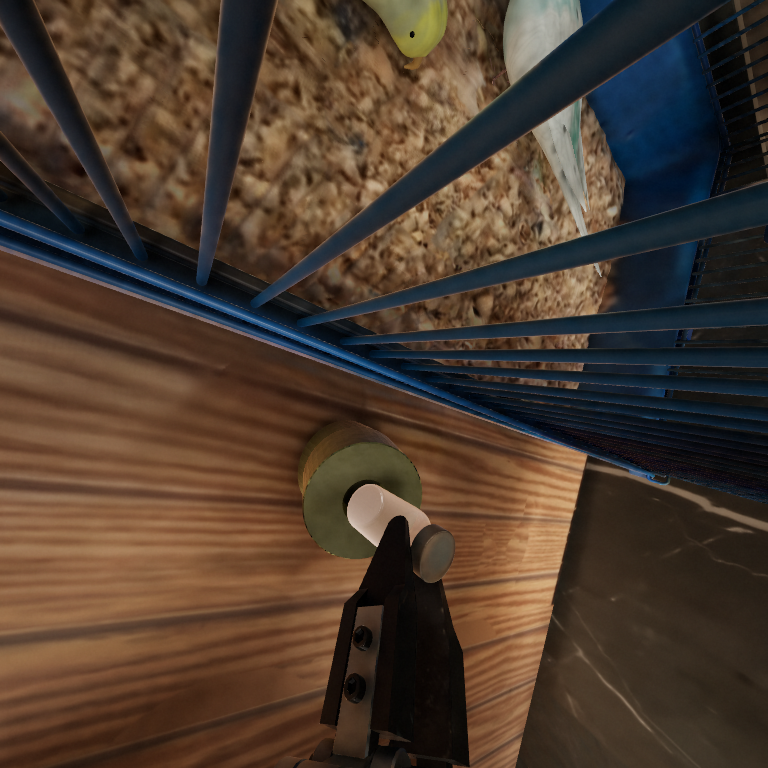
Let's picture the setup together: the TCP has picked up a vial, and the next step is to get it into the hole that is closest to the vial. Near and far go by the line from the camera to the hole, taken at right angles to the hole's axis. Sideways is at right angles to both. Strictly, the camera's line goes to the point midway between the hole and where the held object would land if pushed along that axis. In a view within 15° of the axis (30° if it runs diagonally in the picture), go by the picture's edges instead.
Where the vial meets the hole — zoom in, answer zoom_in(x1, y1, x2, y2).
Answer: zoom_in(290, 470, 460, 640)
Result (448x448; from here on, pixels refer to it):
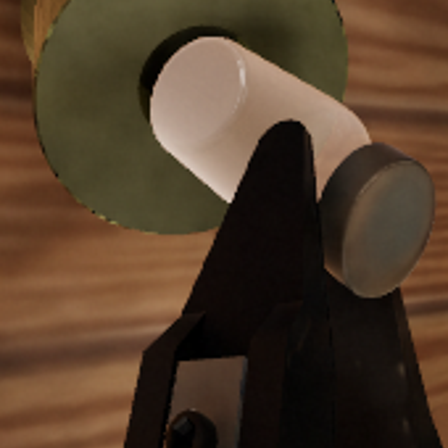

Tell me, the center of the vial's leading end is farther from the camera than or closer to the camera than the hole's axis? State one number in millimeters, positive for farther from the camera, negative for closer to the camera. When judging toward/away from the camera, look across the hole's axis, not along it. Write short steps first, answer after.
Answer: Leading end at (198, 92), hole at (199, 84)
Gap along the axis ≈ 5.7 mm
Pushed straight in, it lands at (192, 78)
Its miss has a component of 7.6 px closer to the camera
Scale that way ≈ 4.53 px/mm
Offset = 7.6 / 4.53 = 1.7 mm
Answer: -1.7

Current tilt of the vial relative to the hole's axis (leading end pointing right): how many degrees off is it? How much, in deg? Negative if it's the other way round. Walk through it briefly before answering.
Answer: Leading end at (198, 92)
50 mm back along its center line: (384, 223)
If it were straight, that would be at (269, 271)
The difference has a component of 127.9 px right
At about 7.19 px/mm, that's 127.9 / 7.19 = 17.8 mm
Its rear end leans asin(17.8 / 50) = 21° that way, so its leading end points left
Answer: -21

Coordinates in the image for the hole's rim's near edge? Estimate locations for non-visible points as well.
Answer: (177, 31)

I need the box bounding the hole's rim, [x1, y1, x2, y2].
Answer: [138, 25, 257, 142]

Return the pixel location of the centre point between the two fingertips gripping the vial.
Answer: (324, 160)

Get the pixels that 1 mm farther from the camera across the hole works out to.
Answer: 4.5

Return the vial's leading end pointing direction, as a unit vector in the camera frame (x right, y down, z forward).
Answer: [-0.59, -0.06, 0.80]

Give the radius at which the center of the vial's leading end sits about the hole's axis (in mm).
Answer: 1.8
